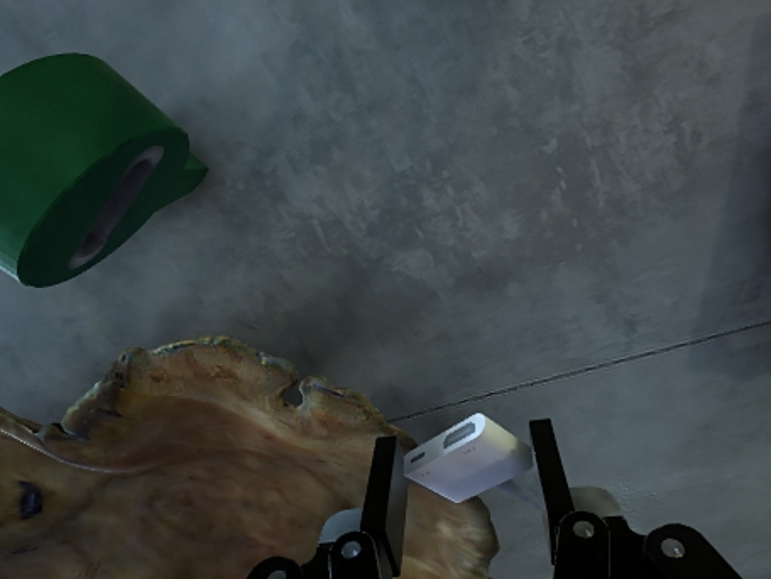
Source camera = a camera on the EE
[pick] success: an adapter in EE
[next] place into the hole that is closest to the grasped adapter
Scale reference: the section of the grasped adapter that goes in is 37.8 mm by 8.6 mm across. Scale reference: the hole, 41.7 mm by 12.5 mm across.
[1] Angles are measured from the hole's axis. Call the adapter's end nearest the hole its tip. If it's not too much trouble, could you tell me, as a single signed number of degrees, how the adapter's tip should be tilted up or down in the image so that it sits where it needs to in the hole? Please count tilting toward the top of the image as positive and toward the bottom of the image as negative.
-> +6.6°
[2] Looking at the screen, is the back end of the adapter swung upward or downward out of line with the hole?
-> upward
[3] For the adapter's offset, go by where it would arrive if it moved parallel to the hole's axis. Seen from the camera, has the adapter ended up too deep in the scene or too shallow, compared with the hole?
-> Too shallow
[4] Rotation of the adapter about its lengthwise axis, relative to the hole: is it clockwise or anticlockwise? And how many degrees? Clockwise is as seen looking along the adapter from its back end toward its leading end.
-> 9.8° anticlockwise
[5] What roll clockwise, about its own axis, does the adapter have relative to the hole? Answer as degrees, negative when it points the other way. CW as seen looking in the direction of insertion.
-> -9.8
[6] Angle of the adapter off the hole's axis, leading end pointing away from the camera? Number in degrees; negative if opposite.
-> -12.5
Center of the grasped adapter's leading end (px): (439, 445)
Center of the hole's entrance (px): (115, 209)
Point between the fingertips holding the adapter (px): (465, 445)
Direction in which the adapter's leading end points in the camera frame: [-0.70, -0.53, -0.48]
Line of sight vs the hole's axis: 72.5°
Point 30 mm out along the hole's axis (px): (198, 274)
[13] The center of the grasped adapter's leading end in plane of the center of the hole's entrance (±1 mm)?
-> No
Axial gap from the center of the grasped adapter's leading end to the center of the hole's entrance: 121 mm
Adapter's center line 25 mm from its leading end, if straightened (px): (493, 487)
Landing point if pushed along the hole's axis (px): (97, 172)
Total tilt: 14.1°
